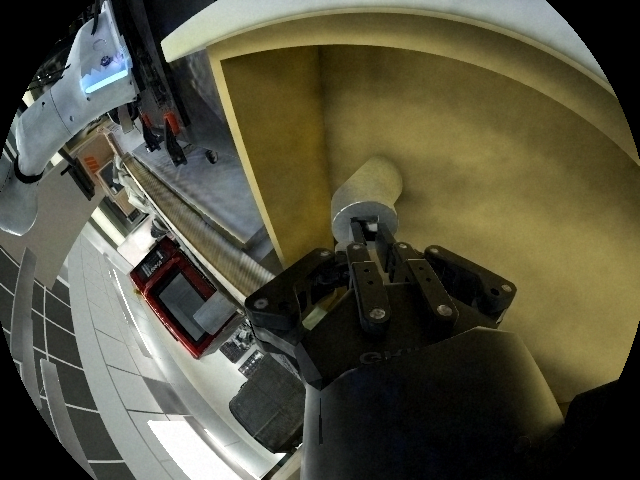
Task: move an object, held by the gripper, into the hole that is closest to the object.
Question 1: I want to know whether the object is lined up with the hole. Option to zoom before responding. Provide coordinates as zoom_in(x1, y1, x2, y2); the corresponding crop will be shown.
zoom_in(330, 190, 430, 290)
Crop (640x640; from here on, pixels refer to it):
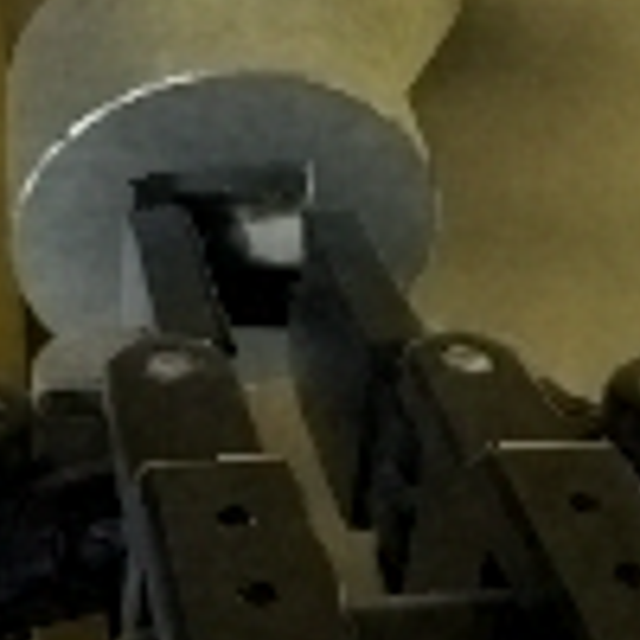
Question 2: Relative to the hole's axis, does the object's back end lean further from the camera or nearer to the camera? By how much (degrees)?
Nearer, 4.3°
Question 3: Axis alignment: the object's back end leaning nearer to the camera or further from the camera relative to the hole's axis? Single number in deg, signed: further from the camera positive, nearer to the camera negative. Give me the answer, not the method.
-4.3
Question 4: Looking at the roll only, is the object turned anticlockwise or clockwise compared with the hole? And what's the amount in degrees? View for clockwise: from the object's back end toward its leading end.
Clockwise, 8.8°
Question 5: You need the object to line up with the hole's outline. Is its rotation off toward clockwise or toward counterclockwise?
It's off toward clockwise.
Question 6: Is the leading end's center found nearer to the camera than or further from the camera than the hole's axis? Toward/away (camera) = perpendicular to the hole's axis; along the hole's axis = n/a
Nearer
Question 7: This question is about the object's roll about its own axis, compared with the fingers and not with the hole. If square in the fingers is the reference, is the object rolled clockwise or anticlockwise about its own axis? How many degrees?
Clockwise, 1.1°
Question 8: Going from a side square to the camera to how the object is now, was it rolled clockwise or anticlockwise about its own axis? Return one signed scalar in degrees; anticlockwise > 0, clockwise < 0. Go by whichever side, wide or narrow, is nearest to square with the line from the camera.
-14.2
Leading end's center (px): (235, 258)
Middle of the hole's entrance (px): (228, 246)
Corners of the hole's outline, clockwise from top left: (130, 177), (317, 157), (315, 308), (145, 326)
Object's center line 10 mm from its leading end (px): (244, 313)
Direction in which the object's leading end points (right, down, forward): [0.05, -0.67, 0.74]
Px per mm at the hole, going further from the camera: 5.7
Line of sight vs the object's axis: 40.4°
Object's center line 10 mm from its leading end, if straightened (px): (245, 317)
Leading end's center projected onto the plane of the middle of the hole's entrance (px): (231, 235)
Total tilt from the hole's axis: 4.3°
